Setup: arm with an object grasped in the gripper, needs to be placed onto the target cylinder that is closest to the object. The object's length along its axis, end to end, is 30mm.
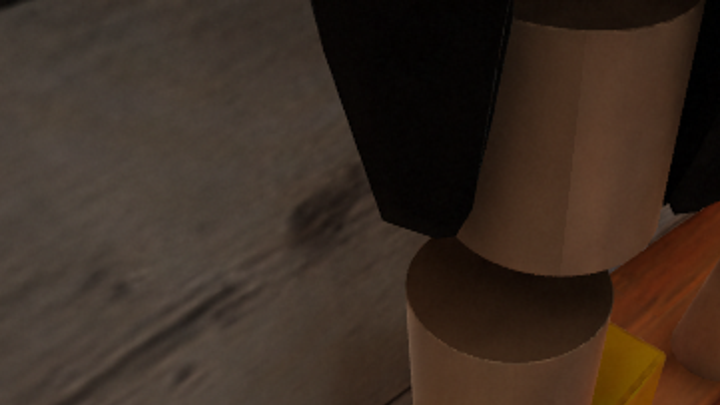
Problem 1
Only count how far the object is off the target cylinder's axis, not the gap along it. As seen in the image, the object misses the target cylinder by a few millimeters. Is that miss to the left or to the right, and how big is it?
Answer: To the right, 4 mm
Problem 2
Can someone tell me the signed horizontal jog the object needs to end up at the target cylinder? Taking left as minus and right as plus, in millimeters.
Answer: -4 mm
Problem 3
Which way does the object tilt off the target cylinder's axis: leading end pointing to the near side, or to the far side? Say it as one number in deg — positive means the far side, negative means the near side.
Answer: -3
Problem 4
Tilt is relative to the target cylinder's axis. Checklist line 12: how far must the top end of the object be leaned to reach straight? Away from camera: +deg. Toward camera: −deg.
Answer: -3°
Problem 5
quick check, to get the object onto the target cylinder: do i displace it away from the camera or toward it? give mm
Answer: toward the camera, 6 mm
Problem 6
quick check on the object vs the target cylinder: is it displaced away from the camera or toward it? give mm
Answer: away from the camera, 6 mm
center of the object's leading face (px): (550, 206)
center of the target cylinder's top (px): (511, 283)
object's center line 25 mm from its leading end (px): (567, 15)
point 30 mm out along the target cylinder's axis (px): (527, 81)
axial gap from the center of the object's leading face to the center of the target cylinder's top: 9 mm
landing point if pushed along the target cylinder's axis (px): (544, 256)
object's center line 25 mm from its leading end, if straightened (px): (573, 22)
